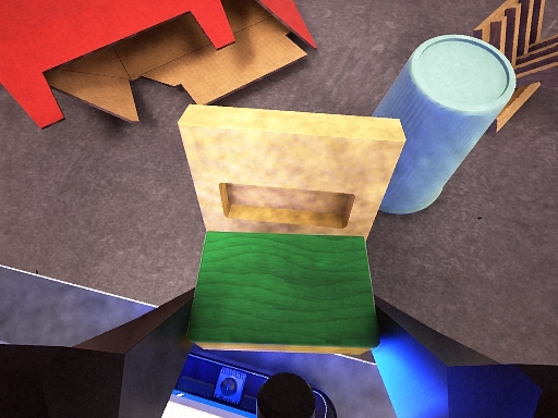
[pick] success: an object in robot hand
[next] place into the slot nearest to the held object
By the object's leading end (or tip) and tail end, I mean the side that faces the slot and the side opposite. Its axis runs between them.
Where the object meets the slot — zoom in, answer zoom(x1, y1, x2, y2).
zoom(180, 120, 450, 390)
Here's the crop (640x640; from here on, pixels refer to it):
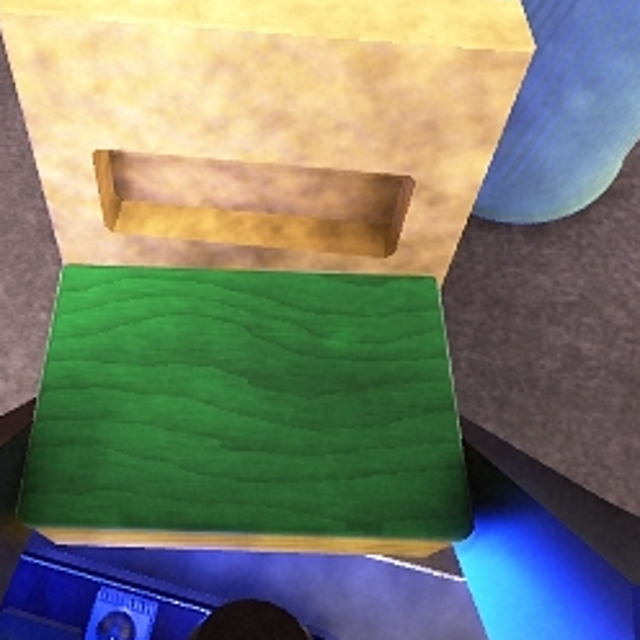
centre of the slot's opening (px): [249, 206]
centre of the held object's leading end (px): [247, 296]
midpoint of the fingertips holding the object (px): [244, 427]
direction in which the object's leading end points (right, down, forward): [0.03, -0.84, 0.54]
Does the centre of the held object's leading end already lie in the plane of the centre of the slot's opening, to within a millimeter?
no
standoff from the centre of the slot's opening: 29.6 mm
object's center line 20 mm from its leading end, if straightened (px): [237, 383]
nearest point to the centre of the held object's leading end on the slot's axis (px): [236, 307]
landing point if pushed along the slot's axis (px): [259, 194]
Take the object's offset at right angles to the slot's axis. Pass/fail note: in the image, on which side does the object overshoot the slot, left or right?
Right
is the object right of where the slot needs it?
yes
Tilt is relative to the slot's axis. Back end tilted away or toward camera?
away
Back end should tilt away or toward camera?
toward
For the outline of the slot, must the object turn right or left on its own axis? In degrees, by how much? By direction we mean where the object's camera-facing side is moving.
0°
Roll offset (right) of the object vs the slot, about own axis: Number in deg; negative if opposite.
0
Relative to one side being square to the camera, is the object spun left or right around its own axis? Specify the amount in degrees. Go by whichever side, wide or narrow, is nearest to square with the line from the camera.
1° right
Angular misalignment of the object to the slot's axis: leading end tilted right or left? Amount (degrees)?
5° left
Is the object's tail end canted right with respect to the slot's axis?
yes
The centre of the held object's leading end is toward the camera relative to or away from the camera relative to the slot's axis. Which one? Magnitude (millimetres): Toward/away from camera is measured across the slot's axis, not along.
4.5 mm toward
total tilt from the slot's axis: 11°
